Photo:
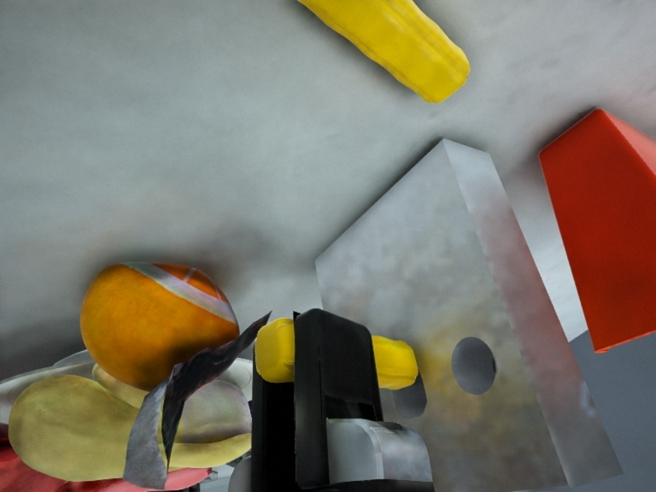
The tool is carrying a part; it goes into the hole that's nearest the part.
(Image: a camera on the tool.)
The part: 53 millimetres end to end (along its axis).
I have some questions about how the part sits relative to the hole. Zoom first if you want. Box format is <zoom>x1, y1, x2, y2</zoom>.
<zoom>290, 270, 470, 450</zoom>
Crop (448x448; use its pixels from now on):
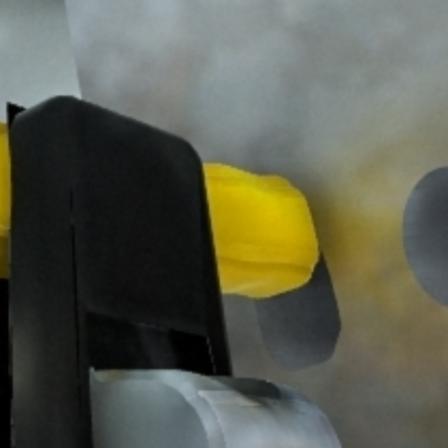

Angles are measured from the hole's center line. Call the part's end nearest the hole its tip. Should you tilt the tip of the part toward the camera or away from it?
toward

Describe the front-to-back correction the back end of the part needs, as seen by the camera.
Leaning away from the camera

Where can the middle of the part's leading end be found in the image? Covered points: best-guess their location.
(279, 238)

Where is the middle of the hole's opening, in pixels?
(293, 300)

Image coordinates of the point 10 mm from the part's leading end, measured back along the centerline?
(230, 231)

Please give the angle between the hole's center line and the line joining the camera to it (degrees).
49°

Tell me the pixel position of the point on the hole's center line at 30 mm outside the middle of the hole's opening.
(83, 313)

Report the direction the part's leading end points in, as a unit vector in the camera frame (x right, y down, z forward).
[0.69, 0.26, 0.68]

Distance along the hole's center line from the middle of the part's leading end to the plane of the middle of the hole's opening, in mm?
2 mm

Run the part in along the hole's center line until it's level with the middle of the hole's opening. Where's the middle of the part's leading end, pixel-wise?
(291, 237)

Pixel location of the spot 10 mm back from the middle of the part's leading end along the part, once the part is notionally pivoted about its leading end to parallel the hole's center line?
(214, 239)
